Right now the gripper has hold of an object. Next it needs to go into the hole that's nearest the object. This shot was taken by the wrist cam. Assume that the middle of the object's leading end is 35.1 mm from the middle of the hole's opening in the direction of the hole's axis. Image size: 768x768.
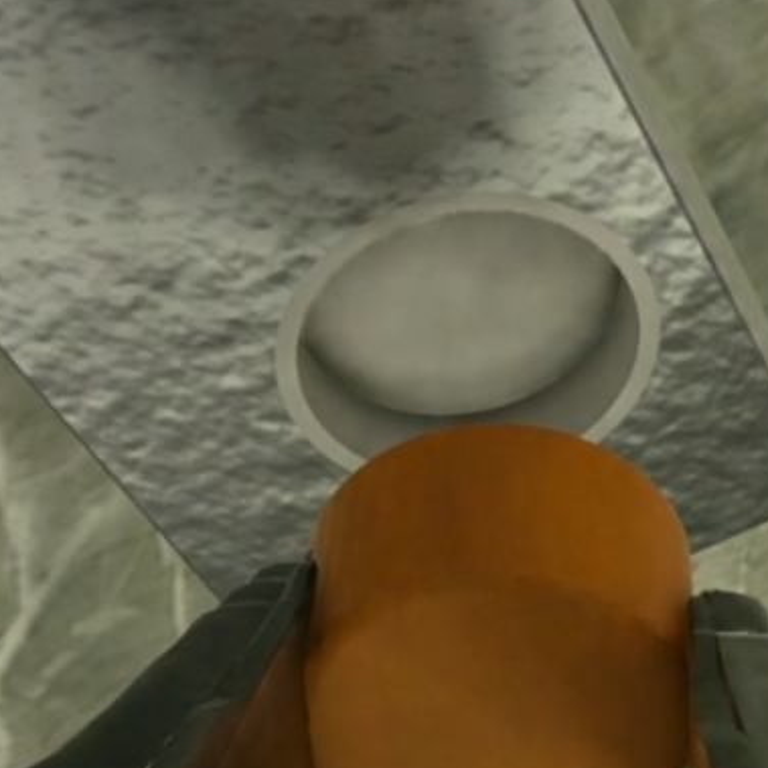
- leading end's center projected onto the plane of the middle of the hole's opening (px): (445, 286)
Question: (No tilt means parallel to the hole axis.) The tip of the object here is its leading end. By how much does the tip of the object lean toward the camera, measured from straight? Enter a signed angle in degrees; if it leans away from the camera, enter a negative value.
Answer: -5°
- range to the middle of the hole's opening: 17.7 cm
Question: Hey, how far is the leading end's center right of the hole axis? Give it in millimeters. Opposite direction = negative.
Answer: -1.1
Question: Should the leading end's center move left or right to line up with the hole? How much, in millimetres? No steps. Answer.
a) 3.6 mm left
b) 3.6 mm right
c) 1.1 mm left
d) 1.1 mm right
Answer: d
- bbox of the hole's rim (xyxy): [296, 209, 639, 478]
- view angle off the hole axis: 40°
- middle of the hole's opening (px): (470, 351)
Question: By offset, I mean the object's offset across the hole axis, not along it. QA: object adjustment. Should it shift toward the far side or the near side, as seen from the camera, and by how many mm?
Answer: Far side, 7.8 mm
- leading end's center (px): (499, 575)
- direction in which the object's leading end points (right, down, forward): [-0.01, -0.56, 0.83]
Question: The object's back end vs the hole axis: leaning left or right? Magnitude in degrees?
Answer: 8° left
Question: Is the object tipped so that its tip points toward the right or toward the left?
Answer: Its tip points toward the right.
